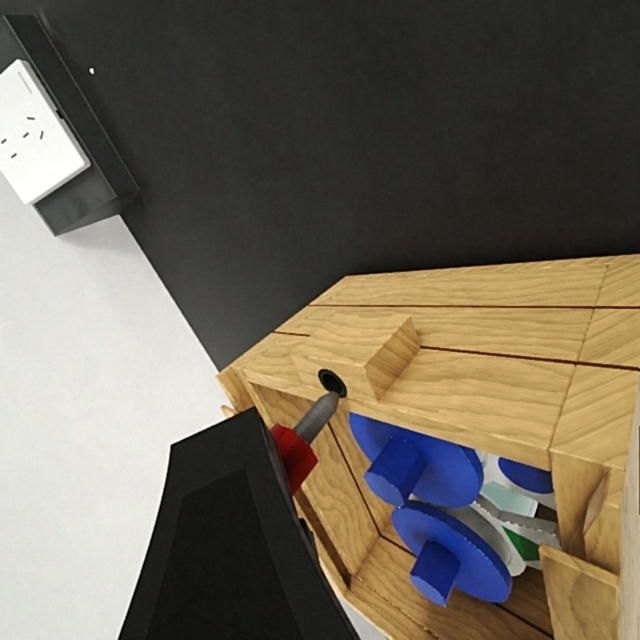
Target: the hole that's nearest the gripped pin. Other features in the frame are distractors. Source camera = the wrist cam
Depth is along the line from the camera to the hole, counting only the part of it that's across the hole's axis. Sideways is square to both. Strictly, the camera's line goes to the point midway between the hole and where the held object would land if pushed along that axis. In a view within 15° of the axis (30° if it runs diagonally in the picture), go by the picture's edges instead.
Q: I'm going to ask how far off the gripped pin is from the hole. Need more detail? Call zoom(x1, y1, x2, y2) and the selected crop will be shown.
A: zoom(240, 370, 390, 520)
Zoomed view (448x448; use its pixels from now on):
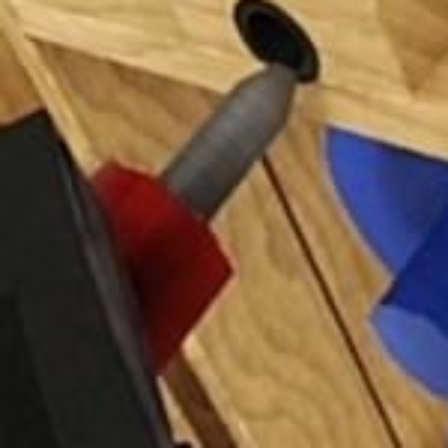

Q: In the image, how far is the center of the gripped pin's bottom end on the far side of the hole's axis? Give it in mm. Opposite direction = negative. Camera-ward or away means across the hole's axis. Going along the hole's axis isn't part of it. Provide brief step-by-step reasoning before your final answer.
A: Leading end at (285, 72), hole at (275, 40)
Gap along the axis ≈ 3.1 mm
Pushed straight in, it lands at (305, 52)
Its miss has a component of 12.6 px closer to the camera
Scale that way ≈ 5.16 px/mm
Offset = 12.6 / 5.16 = 2.4 mm
Answer: -2.4

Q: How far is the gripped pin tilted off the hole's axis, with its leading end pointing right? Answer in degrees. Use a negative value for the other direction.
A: -4

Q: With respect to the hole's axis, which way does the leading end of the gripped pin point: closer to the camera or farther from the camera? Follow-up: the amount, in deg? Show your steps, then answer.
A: If it were straight, the gripped pin would be seen about 61° from end-on
It's seen about 63° from end-on
Its back end leans 63 - 61 = 2° farther from the camera, so its leading end points closer to the camera
Answer: 2 degrees closer

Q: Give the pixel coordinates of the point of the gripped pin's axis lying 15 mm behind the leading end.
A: (187, 193)

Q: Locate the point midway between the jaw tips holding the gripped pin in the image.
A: (37, 363)

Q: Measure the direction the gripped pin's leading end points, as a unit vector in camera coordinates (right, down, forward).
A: [0.59, -0.58, 0.56]

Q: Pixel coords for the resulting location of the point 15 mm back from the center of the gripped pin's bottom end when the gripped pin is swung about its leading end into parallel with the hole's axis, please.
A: (181, 184)
